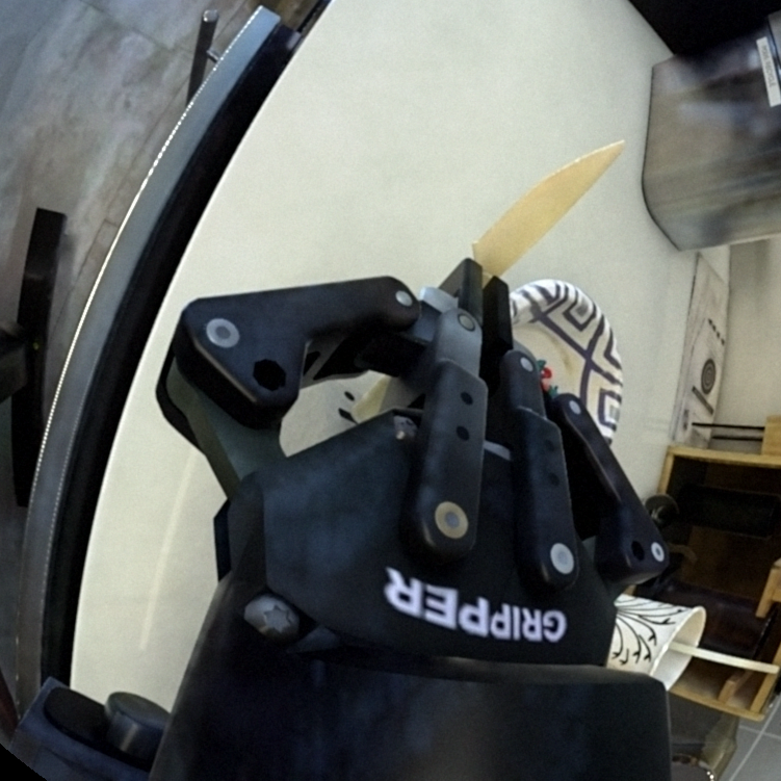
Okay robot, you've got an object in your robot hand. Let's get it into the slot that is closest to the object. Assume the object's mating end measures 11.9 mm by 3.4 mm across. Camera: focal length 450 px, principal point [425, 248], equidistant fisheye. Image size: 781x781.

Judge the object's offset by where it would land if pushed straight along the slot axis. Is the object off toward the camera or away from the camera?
toward the camera

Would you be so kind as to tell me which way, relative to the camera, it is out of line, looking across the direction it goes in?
Toward the camera

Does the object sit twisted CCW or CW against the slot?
It sits twisted 19° CW.

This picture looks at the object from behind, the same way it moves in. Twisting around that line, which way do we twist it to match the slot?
Counterclockwise.

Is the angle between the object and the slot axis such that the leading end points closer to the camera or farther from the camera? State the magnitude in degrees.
5 degrees farther

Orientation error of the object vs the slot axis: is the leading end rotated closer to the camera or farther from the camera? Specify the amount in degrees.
5 degrees farther

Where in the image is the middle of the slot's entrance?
[352, 417]

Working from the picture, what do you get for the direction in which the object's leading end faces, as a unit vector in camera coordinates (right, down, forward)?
[-0.61, 0.76, 0.22]

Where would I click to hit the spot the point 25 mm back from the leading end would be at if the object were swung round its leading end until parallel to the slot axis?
[396, 383]
